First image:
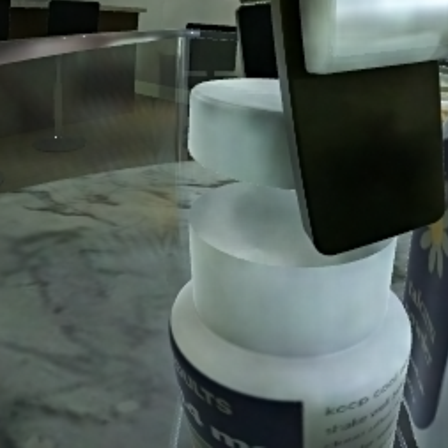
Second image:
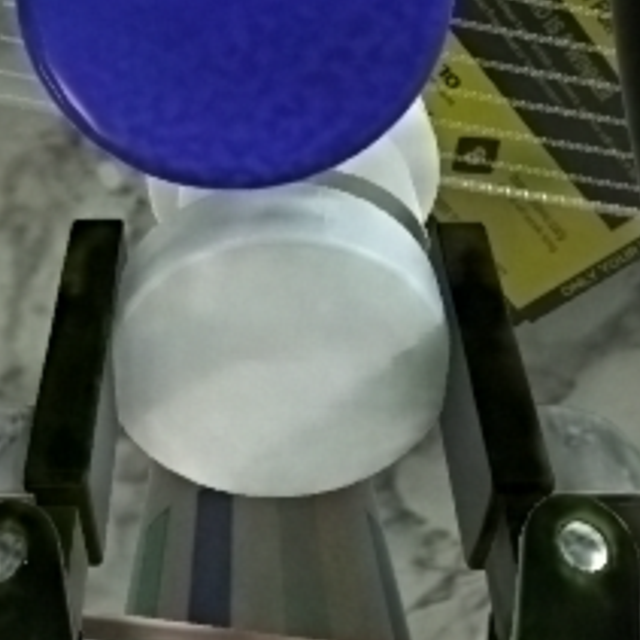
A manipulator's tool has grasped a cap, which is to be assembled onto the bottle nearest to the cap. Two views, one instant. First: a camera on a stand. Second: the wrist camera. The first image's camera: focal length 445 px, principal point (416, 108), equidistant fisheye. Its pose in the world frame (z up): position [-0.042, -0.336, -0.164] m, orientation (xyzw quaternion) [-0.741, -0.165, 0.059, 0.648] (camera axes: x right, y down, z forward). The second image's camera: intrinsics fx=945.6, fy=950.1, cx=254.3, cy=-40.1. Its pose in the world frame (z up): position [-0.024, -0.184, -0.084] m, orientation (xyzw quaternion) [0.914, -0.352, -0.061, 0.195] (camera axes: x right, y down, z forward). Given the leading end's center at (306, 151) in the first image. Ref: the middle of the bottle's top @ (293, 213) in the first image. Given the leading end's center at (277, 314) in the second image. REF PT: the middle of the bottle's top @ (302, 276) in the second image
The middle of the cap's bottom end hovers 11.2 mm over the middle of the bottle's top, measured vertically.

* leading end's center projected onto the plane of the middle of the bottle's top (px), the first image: (303, 203)

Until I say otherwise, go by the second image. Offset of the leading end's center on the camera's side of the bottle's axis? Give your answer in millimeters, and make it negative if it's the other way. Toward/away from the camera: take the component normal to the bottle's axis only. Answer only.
3.6

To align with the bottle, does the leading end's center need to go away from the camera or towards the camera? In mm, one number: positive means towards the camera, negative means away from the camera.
-3.6
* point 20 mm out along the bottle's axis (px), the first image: (299, 112)
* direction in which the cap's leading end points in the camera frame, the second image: [-0.01, -0.40, 0.92]
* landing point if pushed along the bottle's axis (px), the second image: (273, 261)
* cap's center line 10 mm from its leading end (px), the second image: (279, 370)

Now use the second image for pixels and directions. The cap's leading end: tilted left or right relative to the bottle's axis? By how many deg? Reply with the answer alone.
1° right

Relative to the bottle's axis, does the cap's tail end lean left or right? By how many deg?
1° left
